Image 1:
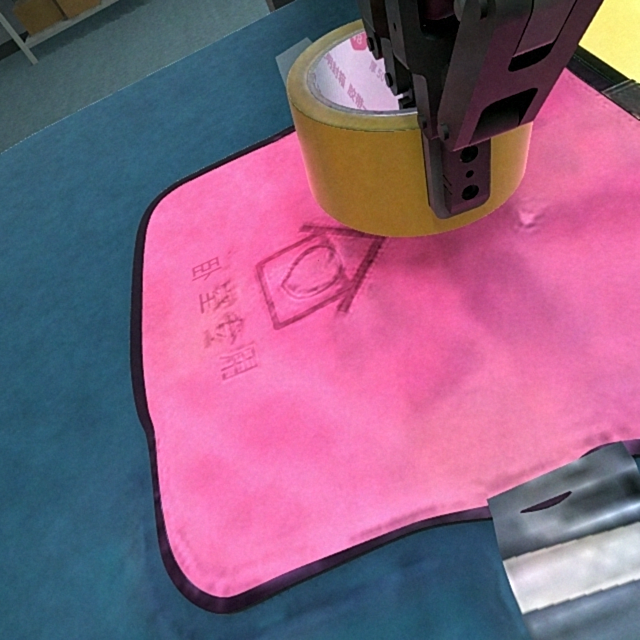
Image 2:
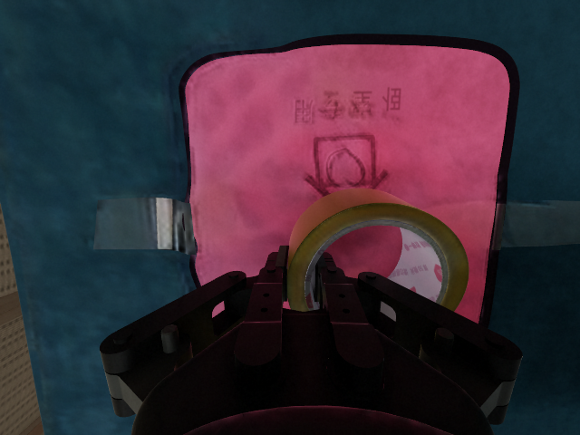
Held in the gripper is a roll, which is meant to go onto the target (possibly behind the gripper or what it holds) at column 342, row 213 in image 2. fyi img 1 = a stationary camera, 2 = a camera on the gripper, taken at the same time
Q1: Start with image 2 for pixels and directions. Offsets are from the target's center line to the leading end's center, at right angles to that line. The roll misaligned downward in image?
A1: Yes

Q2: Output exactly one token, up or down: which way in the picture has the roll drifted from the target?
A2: down

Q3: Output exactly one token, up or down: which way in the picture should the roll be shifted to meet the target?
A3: up

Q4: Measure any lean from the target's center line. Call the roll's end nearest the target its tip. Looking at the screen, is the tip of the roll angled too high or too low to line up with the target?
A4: Too high

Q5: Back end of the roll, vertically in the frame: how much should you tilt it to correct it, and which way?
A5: 9°, up

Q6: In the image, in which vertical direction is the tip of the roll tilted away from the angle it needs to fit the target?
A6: Up

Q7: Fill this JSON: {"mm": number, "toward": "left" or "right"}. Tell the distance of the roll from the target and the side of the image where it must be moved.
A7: {"mm": 2.3, "toward": "left"}

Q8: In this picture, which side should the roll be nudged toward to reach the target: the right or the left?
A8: It should be nudged toward the left.
